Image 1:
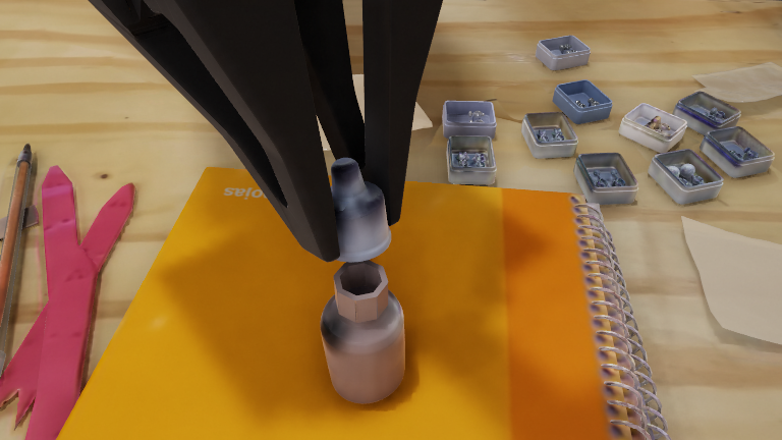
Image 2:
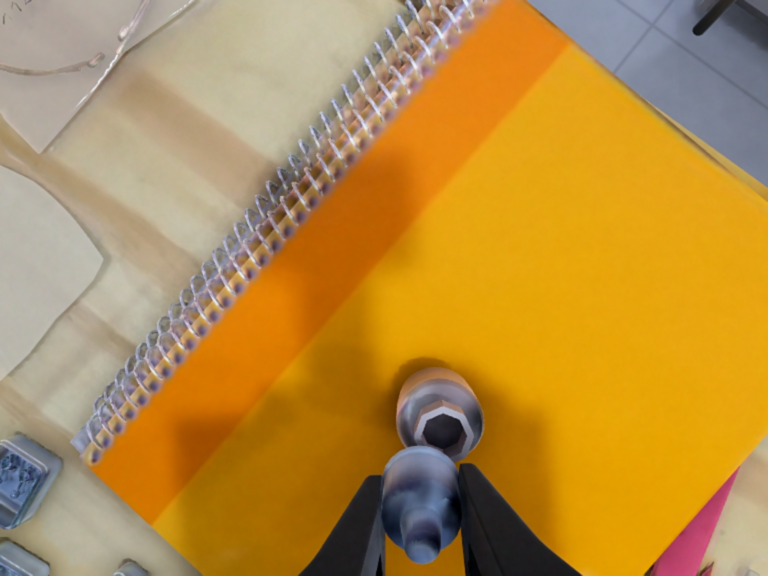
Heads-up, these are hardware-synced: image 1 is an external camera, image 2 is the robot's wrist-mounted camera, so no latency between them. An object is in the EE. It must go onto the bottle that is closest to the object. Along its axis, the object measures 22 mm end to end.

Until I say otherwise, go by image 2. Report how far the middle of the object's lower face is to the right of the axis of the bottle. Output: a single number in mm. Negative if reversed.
-5.8
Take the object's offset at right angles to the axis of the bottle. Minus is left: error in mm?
-5.8 mm
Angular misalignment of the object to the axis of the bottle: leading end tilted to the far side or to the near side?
near side
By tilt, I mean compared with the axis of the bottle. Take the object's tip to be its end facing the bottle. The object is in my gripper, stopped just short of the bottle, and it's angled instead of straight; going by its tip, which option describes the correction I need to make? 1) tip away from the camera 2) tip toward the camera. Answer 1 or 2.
1
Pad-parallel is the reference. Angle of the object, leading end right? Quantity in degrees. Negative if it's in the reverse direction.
1.2
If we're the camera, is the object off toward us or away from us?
away from us
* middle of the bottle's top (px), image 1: [360, 279]
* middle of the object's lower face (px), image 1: [356, 241]
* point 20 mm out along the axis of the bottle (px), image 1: [358, 216]
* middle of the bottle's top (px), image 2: [443, 436]
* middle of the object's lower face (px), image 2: [421, 482]
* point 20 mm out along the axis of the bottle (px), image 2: [450, 464]
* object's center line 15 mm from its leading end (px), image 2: [422, 526]
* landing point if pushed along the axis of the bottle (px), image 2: [421, 479]
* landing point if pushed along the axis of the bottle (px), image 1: [357, 246]
